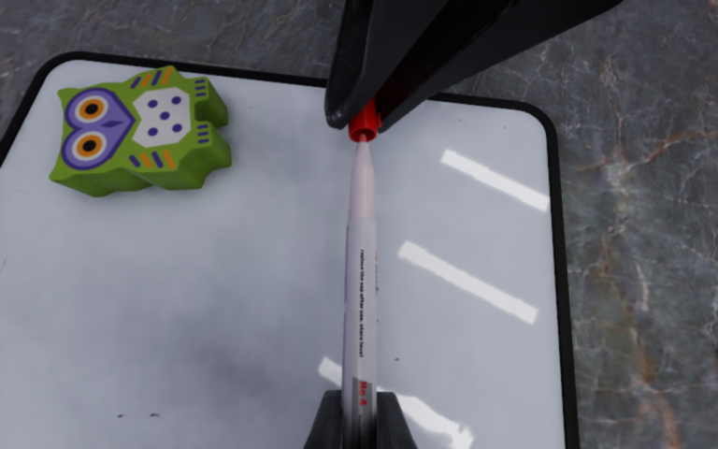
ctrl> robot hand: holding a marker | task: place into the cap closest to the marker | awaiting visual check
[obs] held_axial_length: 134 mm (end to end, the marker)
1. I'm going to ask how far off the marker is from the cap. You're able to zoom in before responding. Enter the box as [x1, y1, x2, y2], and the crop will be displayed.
[320, 100, 420, 200]
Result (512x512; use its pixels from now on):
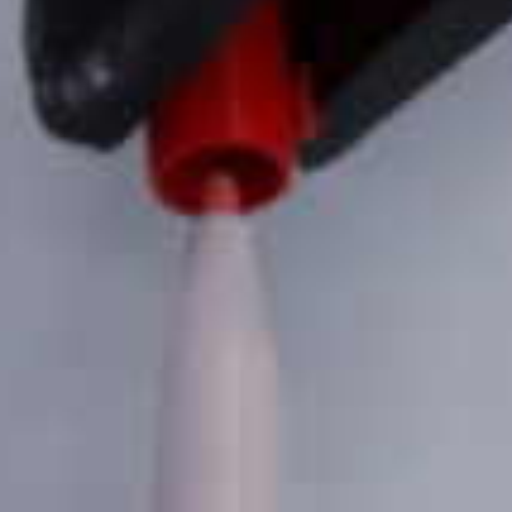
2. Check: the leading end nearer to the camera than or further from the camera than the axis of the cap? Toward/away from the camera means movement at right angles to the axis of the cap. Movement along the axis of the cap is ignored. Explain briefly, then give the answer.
Leading end at (221, 174), cap at (222, 180)
Gap along the axis ≈ 0.9 mm
Pushed straight in, it lands at (220, 163)
Its miss has a component of 17.6 px nearer to the camera
Scale that way ≈ 7.84 px/mm
Offset = 17.6 / 7.84 = 2.2 mm
=> nearer
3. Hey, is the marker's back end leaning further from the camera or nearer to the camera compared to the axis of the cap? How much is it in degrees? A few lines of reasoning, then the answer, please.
Leading end at (221, 174)
20 mm back along its center line: (217, 440)
If it were straight, that would be at (241, 440)
The difference has a component of 1.2 px nearer to the camera
At about 5.58 px/mm, that's 1.2 / 5.58 = 0.2 mm
Its back end leans asin(0.2 / 20) = 1° that way, so its leading end points further from the camera
=> nearer, 1°
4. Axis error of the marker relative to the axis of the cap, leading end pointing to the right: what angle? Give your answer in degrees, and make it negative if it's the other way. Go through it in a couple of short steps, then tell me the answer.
Leading end at (221, 174)
20 mm back along its center line: (217, 440)
If it were straight, that would be at (241, 440)
The difference has a component of 23.8 px to the left
At about 14.94 px/mm, that's 23.8 / 14.94 = 1.6 mm
Its back end leans asin(1.6 / 20) = 5° that way, so its leading end points to the right
=> 5
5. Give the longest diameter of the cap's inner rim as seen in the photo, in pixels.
122 px
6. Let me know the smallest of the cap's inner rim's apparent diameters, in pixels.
67 px
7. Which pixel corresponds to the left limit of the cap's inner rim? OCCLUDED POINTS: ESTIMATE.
(161, 186)
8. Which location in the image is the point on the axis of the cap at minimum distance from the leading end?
(222, 191)
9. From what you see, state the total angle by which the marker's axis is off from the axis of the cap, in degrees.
5°
